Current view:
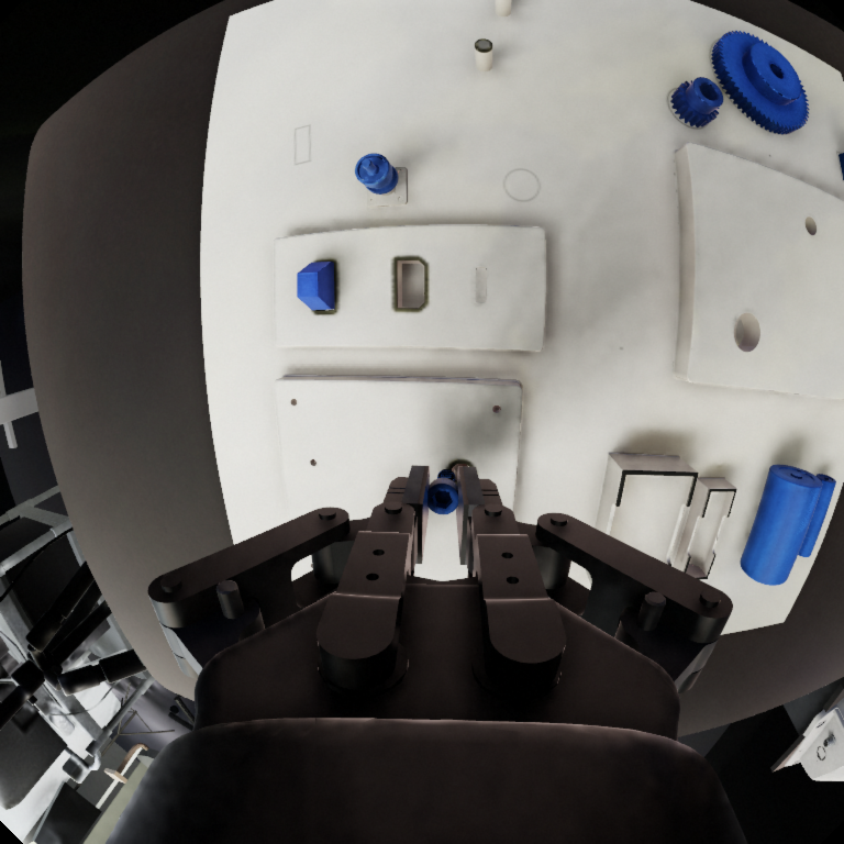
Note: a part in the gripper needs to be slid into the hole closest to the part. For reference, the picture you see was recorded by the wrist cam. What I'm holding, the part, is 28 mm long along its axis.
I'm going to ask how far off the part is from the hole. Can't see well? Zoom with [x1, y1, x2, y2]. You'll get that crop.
[380, 420, 490, 530]
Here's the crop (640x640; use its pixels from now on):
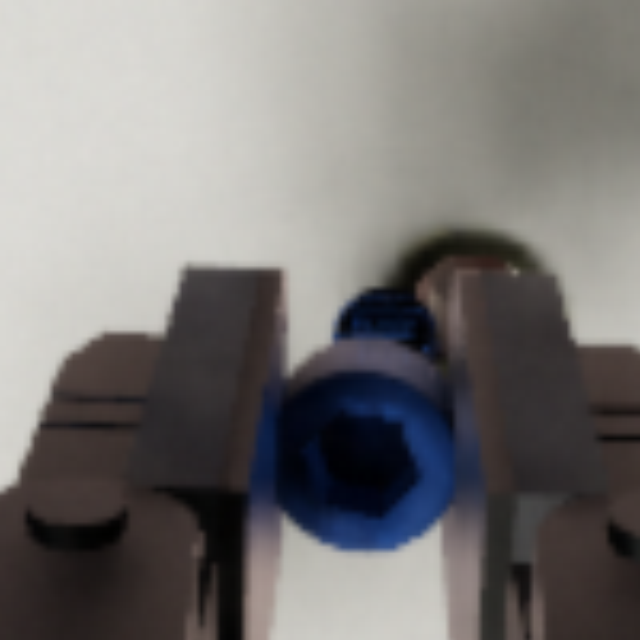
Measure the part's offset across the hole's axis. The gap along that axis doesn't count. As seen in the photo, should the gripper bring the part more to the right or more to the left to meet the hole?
It should bring it more to the right.
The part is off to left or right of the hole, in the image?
Left
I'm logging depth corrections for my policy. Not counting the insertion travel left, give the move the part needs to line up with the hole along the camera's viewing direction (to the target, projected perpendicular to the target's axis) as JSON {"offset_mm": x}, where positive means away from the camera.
{"offset_mm": -2.9}
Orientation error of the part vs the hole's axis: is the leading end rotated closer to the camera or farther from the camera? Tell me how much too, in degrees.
Farther, 7°
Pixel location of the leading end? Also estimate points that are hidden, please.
[386, 335]
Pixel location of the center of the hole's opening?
[473, 312]
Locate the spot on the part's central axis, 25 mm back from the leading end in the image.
[365, 447]
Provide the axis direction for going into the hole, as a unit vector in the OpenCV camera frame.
[0.15, -0.27, 0.95]
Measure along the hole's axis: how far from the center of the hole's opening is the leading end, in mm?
0.7 mm
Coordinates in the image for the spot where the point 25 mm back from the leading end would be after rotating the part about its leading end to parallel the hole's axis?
[351, 487]
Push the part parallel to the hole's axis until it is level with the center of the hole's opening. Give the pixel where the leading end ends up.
[387, 331]
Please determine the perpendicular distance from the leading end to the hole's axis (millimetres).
6.7 mm
